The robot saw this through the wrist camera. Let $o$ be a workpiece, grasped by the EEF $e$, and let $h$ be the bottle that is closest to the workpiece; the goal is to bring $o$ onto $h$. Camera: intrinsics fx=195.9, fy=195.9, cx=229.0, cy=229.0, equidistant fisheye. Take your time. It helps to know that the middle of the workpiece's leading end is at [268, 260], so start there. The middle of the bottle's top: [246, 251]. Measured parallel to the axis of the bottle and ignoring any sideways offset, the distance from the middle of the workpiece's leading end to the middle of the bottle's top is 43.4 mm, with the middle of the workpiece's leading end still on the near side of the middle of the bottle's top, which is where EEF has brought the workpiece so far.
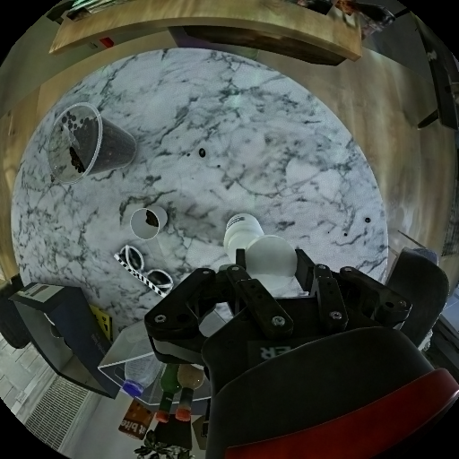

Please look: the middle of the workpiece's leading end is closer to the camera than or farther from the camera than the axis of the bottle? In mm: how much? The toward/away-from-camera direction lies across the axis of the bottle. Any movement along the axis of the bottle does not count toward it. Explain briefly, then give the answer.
Leading end at [268, 260], bottle at [246, 251]
Gap along the axis ≈ 43.4 mm
Pushed straight on, it lands at [262, 244]
Its miss has a component of 3.4 px closer to the camera
Scale that way ≈ 0.85 px/mm
Offset = 3.4 / 0.85 = 4.0 mm
So: 4.0 mm closer
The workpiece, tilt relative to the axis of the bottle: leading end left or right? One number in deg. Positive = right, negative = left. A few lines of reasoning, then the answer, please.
Leading end at [268, 260]
10 mm back along its center line: [270, 263]
If it were straight, that would be at [270, 265]
The difference has a component of 0.6 px right
At about 1.19 px/mm, that's 0.6 / 1.19 = 0.5 mm
Its rear end leans asin(0.5 / 10) = 3° that way, so its leading end points left
So: -3
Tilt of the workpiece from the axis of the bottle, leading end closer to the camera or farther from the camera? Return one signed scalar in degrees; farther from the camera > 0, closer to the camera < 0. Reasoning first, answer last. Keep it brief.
If it were straight, the workpiece would be seen about 26° from end-on
It's seen about 17° from end-on
Its rear end leans 26 - 17 = 9° closer to the camera, so its leading end points farther from the camera
So: 9
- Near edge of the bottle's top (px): [241, 234]
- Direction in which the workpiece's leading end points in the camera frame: [0.03, -0.09, 1.00]
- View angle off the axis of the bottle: 22°
